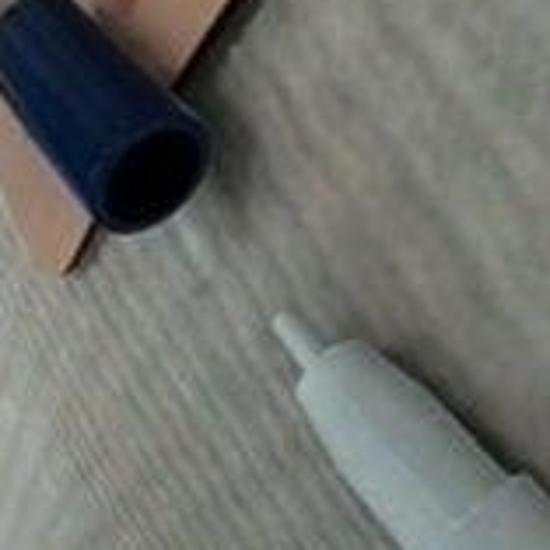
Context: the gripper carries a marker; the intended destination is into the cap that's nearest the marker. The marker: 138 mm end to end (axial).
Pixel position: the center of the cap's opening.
[153, 177]

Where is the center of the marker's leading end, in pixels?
[284, 317]

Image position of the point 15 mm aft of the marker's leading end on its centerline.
[383, 432]

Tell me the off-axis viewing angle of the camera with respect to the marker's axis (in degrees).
65

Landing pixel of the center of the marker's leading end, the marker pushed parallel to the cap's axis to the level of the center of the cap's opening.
[175, 200]

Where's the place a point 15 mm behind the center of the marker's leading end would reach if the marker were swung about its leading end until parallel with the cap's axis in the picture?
[389, 425]

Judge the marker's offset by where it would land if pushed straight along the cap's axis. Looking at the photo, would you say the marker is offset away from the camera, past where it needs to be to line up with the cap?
Yes

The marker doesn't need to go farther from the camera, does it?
No, it doesn't.

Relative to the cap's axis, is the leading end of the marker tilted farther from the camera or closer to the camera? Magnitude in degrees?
1° closer

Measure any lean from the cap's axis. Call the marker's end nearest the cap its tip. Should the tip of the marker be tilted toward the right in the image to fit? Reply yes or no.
no

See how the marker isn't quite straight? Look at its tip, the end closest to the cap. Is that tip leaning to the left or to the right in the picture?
Right
